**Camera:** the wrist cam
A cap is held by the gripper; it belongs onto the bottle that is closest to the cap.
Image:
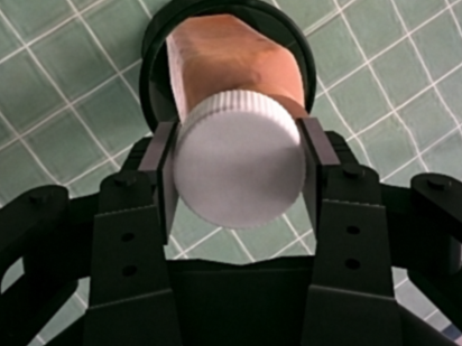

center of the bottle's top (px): (268, 141)
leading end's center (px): (238, 148)
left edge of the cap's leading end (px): (177, 147)
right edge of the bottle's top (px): (314, 137)
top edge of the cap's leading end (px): (238, 89)
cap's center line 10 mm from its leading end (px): (239, 162)
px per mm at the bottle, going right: 2.8
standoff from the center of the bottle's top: 6.0 mm
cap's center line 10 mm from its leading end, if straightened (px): (245, 161)
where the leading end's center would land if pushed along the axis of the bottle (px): (235, 141)

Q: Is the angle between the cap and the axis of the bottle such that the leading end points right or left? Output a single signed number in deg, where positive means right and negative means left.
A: 12

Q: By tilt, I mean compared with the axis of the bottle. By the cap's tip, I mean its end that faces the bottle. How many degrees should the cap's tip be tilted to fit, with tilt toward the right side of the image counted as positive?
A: -12°

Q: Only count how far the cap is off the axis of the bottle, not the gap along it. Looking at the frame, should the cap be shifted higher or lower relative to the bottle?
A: Lower

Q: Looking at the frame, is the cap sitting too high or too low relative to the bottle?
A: Too high
